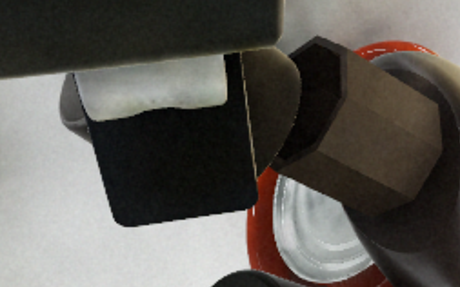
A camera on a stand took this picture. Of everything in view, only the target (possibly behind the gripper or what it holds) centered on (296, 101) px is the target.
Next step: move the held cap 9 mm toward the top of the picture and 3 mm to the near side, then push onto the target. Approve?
No. Tilt the held cap's rear end 7° toward the bottom of the picture, pivoting on its leading end. Then make that move, and guide it straight on.
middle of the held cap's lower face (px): [236, 130]
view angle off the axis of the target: 57°
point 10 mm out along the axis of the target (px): [251, 77]
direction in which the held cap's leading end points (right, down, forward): [0.72, 0.49, 0.50]
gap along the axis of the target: 6 mm
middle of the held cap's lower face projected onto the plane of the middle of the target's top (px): [263, 143]
